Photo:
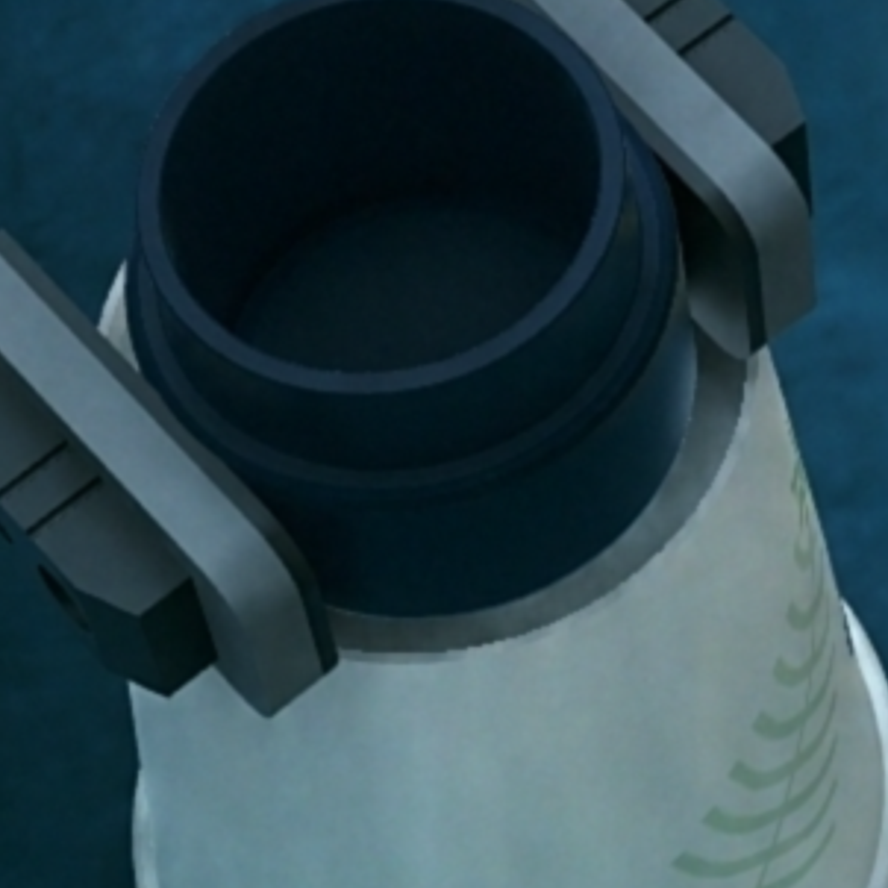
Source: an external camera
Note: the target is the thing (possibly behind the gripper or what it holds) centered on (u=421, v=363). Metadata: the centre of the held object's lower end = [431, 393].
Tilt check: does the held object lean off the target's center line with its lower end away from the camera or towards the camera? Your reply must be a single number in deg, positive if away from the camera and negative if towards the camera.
-0.6

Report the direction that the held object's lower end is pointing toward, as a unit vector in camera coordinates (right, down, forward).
[0.14, 0.48, 0.86]

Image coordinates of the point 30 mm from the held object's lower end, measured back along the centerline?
[380, 187]

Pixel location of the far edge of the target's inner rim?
[364, 97]

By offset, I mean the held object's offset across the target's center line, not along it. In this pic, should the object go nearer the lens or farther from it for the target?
Farther

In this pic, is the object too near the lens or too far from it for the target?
Too near

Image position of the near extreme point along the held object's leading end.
[480, 622]

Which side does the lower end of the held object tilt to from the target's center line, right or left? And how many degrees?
Right, 0.8 degrees

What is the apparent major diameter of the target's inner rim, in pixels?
651 px

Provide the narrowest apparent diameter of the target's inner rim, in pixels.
555 px

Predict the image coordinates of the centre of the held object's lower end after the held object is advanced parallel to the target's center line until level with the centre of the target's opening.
[437, 425]

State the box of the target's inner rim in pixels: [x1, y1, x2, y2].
[100, 93, 743, 652]

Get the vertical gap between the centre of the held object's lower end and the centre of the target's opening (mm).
5.1 mm

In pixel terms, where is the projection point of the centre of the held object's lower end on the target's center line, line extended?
[414, 331]
